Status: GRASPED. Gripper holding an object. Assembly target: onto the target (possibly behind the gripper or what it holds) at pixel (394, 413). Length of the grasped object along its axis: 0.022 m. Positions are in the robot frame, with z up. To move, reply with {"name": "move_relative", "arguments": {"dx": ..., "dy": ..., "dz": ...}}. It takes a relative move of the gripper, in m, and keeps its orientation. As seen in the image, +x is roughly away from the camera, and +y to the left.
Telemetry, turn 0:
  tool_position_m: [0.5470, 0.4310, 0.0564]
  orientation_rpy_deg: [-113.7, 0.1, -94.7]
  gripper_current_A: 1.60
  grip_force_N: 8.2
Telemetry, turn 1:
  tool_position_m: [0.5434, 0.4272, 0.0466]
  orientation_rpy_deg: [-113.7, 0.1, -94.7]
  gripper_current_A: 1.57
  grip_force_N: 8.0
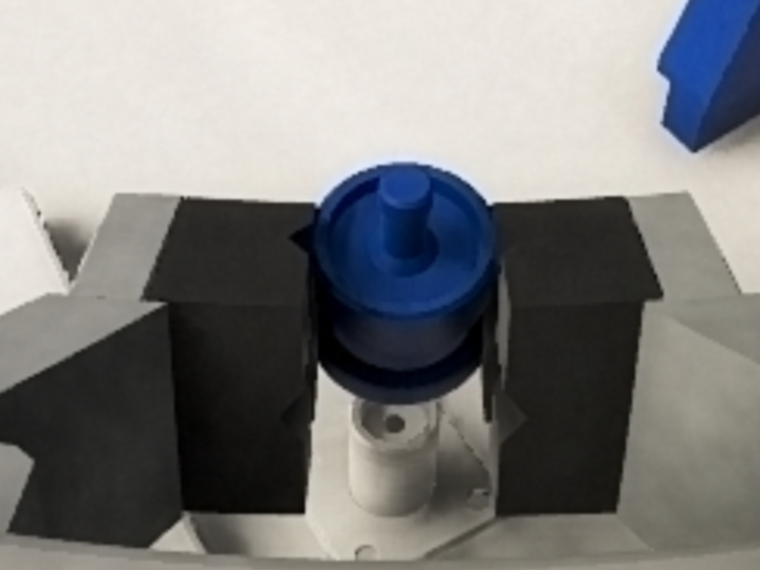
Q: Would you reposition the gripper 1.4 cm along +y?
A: {"name": "move_relative", "arguments": {"dx": 0.0000, "dy": 0.0140, "dz": 0.0000}}
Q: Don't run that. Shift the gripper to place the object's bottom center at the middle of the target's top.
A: {"name": "move_relative", "arguments": {"dx": 0.0018, "dy": 0.0000, "dz": -0.0179}}
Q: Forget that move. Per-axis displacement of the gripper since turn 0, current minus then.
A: [-0.0036, -0.0038, -0.0098]
